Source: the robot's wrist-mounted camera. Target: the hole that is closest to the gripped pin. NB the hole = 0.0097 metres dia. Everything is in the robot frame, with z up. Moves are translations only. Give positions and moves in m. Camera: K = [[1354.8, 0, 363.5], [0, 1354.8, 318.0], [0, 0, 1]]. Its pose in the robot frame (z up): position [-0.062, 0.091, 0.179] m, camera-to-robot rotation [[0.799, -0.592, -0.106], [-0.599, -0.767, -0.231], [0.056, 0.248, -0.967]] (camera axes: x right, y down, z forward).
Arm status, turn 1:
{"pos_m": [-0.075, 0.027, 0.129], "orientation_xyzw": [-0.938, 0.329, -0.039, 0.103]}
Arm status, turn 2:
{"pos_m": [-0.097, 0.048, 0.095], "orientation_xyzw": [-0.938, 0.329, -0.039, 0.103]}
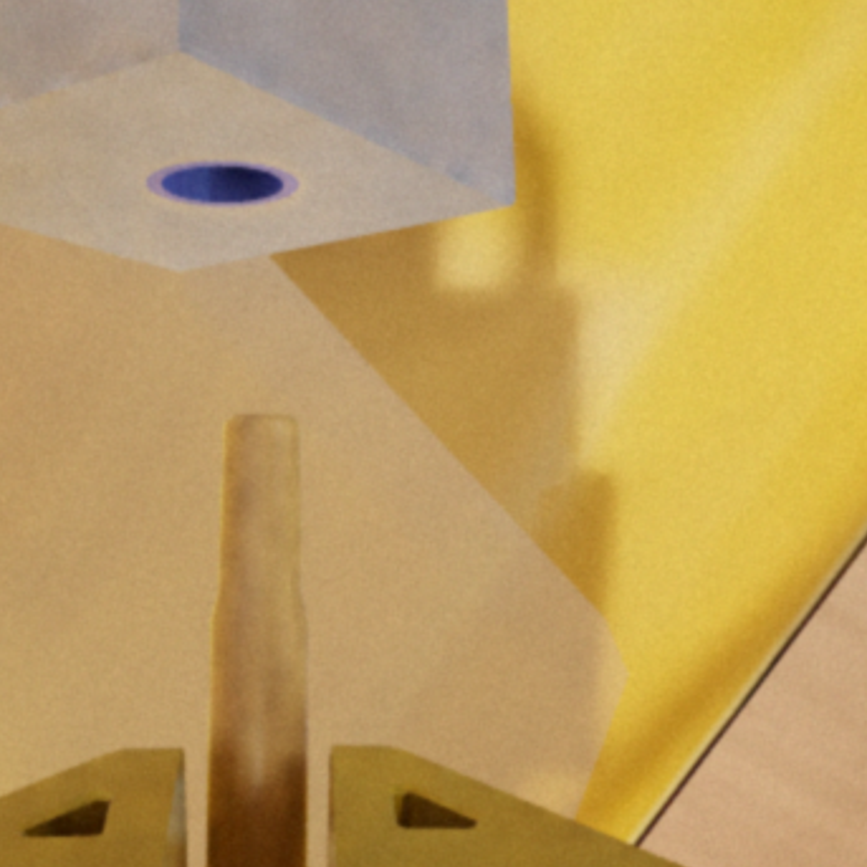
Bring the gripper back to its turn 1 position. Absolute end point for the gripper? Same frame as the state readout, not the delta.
[-0.075, 0.027, 0.129]

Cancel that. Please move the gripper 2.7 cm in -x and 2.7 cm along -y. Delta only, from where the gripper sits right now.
[-0.027, -0.027, 0.000]

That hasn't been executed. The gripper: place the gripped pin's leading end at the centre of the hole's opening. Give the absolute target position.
[-0.091, 0.062, 0.081]
